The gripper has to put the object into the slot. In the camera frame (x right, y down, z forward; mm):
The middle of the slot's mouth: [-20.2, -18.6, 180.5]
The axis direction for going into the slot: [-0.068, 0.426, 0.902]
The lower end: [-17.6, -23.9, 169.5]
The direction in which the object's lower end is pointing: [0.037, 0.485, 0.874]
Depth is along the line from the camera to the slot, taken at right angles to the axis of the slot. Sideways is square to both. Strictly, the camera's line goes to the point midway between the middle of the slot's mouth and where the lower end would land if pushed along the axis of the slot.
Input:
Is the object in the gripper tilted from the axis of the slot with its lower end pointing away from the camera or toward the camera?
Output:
toward
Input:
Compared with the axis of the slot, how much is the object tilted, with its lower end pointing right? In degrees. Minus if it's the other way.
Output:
+6
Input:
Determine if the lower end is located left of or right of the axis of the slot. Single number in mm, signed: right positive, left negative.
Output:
+1.7
